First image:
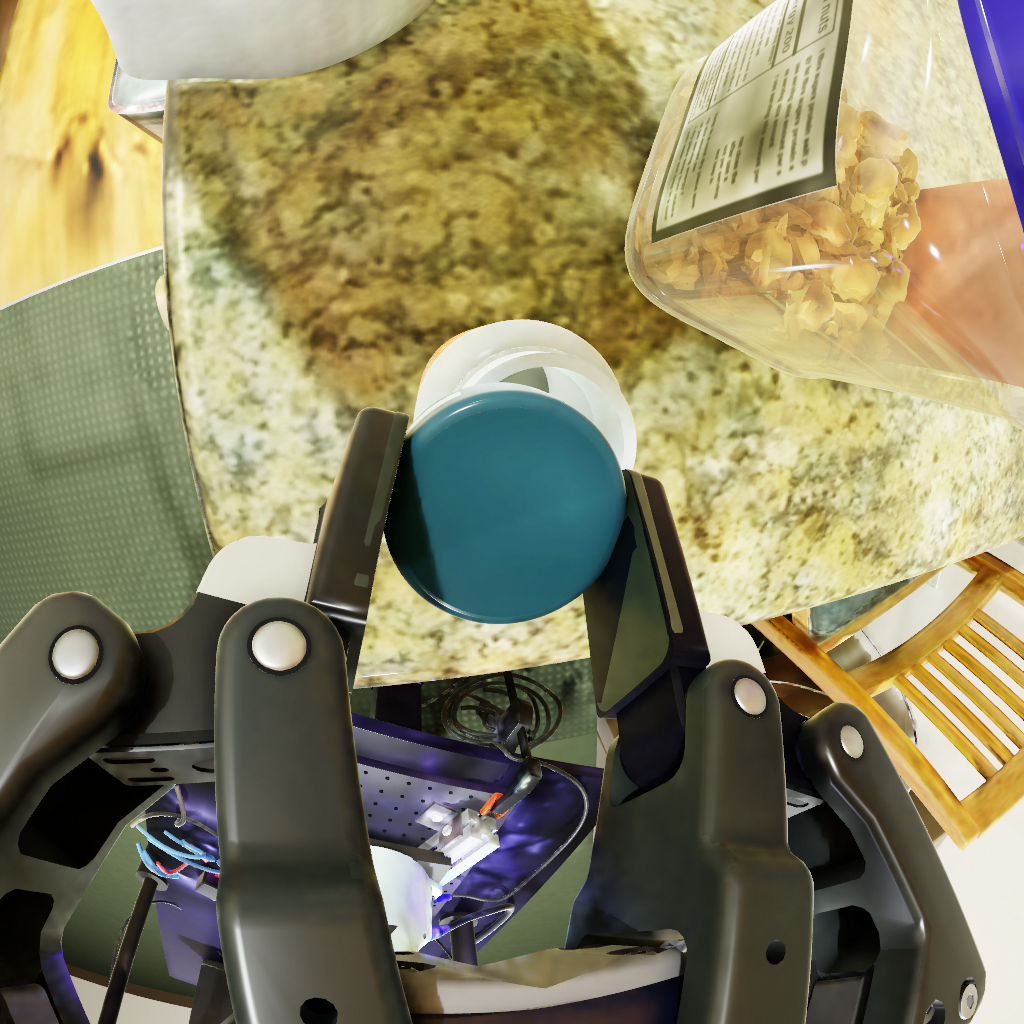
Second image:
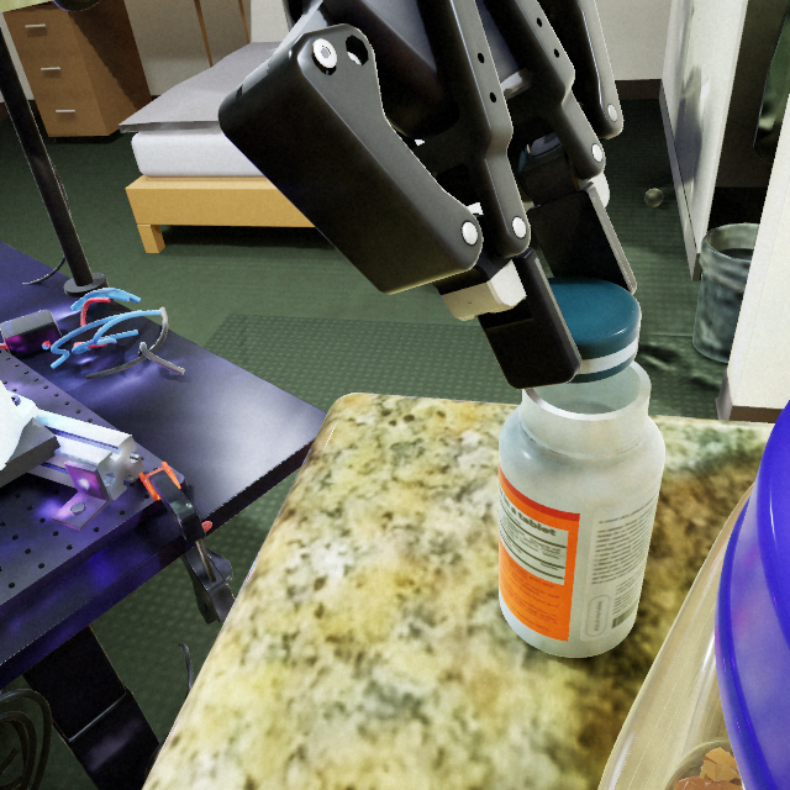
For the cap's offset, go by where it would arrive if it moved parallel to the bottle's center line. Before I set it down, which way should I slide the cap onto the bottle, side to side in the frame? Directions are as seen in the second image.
Right
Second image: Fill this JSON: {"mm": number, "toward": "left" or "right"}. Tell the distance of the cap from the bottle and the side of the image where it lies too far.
{"mm": 5, "toward": "left"}
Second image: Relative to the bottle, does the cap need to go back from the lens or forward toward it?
Forward toward the lens, 10 mm.
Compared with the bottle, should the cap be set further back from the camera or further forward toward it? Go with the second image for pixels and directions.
Further forward
